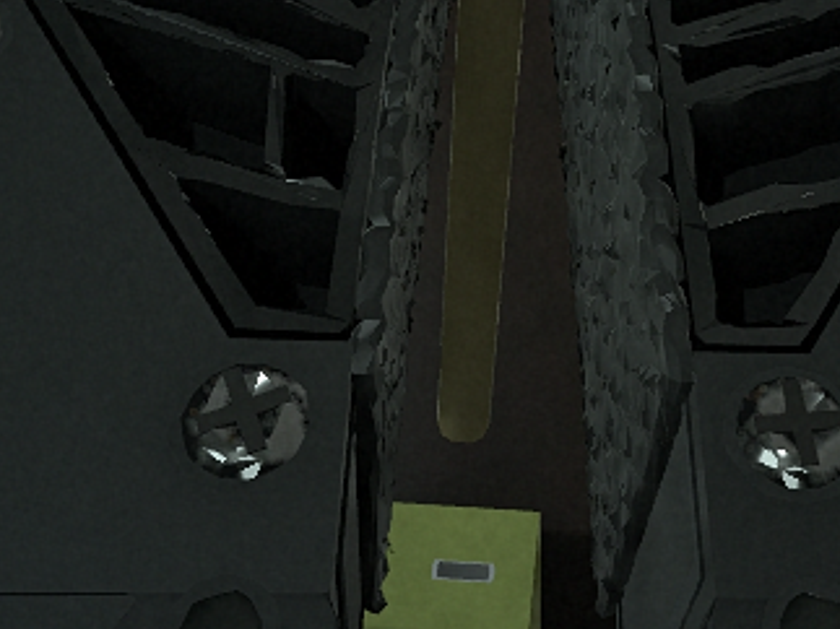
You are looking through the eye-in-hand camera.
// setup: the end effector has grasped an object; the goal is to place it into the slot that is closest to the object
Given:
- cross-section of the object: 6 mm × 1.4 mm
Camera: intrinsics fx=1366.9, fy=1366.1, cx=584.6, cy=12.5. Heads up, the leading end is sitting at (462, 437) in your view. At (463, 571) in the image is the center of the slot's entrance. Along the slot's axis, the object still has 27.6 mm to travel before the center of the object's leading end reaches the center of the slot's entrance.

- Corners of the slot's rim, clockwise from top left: (437, 561), (490, 564), (488, 581), (435, 577)
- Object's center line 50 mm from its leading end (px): (484, 100)
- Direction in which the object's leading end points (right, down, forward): [-0.09, 0.82, 0.57]
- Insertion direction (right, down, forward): [-0.02, 0.77, 0.64]
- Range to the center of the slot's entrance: 18.9 cm
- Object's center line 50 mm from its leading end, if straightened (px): (443, 130)
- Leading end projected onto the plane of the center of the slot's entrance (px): (469, 559)

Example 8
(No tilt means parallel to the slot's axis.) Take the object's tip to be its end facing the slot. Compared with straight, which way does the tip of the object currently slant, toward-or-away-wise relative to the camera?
Toward the camera

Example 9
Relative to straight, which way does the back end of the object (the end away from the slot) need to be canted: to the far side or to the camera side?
Camera side

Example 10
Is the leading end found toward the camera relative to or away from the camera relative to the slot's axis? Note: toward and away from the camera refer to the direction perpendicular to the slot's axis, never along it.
Away

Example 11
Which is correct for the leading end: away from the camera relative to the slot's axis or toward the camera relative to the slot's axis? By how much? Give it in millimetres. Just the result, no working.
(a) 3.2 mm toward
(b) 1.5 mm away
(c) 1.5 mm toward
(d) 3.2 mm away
b

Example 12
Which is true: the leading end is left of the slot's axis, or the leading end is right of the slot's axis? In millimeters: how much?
Right, 0.9 mm

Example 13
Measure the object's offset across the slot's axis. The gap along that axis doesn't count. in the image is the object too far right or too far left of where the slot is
too far right

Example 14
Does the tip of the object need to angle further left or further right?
Further right

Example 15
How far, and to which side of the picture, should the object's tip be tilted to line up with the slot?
5° to the right
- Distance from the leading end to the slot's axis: 1.8 mm
